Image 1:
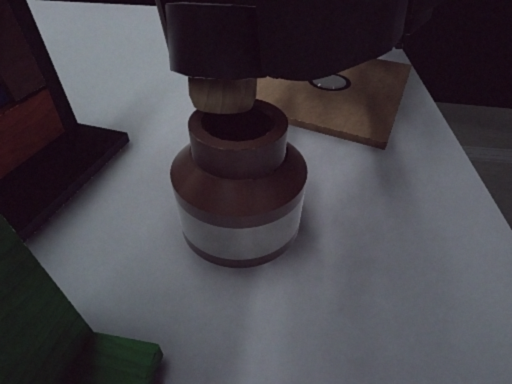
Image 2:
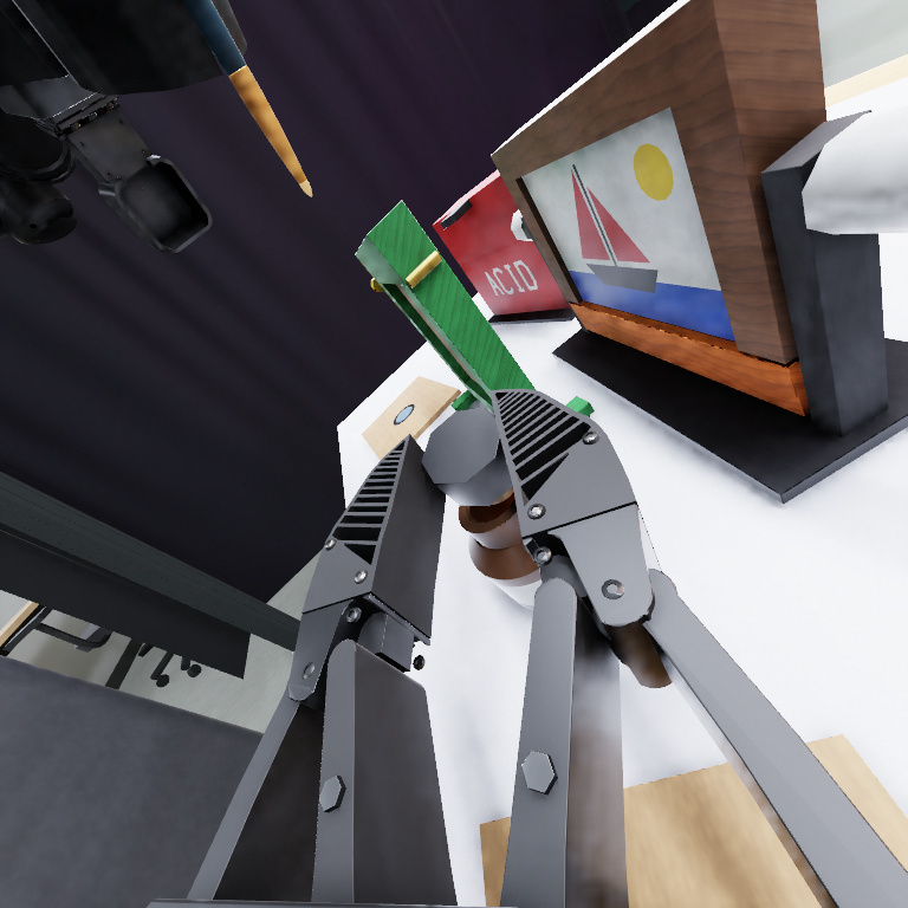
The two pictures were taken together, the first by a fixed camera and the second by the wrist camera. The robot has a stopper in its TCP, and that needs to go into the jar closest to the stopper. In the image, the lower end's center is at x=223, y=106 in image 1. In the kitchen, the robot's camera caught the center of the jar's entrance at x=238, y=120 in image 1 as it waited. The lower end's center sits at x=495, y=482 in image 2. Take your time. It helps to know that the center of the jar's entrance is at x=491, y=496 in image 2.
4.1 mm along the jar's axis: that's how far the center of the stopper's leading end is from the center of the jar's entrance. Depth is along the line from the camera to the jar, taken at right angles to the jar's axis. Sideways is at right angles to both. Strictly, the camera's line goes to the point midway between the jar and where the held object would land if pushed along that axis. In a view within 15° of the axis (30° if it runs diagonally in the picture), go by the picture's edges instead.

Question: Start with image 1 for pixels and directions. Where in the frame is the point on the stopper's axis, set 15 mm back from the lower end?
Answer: x=222, y=58
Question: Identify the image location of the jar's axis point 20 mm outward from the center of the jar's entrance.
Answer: x=237, y=60
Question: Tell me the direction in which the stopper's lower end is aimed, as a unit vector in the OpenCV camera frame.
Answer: [-0.05, 0.88, 0.47]
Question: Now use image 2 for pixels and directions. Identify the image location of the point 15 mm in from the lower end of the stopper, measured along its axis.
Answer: x=478, y=464
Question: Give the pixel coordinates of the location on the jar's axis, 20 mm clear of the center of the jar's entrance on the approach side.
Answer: x=461, y=466
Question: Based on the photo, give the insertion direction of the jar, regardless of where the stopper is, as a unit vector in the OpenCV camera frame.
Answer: [0.61, 0.63, 0.49]
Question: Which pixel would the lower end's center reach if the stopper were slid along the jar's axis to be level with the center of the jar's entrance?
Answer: x=501, y=488
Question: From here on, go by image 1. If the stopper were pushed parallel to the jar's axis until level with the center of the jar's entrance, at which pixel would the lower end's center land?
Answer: x=223, y=117
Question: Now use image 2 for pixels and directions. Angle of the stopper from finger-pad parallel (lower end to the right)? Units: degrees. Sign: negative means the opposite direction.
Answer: 0.1
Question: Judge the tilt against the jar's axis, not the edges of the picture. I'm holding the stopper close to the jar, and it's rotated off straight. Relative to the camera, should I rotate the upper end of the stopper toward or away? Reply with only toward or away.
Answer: away
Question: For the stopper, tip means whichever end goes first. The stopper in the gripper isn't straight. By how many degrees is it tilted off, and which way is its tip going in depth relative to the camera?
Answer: 15.6°, tip away from the camera
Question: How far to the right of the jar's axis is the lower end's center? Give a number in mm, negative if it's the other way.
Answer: 5.2
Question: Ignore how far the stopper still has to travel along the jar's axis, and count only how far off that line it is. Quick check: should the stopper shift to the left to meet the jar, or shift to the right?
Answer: It should shift to the left.
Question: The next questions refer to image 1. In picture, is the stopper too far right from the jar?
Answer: No
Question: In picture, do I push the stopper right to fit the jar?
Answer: Yes
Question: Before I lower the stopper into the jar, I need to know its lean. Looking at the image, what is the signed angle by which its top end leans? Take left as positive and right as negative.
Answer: -2.8°
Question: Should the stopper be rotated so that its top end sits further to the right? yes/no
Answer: no
